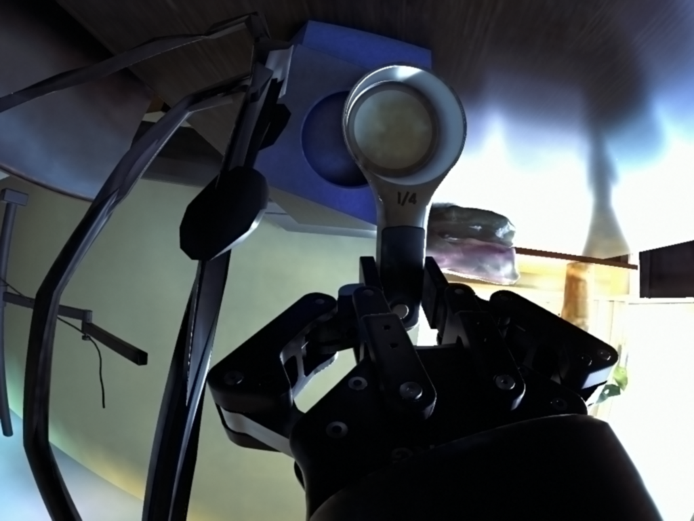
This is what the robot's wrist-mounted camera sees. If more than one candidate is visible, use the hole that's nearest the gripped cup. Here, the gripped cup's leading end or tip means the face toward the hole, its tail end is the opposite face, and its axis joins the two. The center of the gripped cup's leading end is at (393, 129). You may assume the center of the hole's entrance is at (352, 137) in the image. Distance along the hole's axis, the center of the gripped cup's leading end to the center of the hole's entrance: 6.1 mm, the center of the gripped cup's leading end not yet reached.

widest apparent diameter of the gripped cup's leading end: 100 px
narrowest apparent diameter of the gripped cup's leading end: 95 px
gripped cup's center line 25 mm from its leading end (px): (408, 124)
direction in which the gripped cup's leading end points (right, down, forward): [-0.13, -0.29, 0.95]
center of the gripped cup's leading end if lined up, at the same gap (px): (353, 137)
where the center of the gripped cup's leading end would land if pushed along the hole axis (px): (391, 129)

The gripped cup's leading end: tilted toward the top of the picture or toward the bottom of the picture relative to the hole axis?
down

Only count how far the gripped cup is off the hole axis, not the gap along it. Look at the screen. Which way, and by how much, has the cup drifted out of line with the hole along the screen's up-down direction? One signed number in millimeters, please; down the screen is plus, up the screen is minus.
-4.7 mm

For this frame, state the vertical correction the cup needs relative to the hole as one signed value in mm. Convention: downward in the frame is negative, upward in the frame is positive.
-4.7 mm

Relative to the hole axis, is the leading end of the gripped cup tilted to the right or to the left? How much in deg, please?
left, 4°

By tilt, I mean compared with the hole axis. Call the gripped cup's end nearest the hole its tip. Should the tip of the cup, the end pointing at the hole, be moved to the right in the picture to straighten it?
Yes
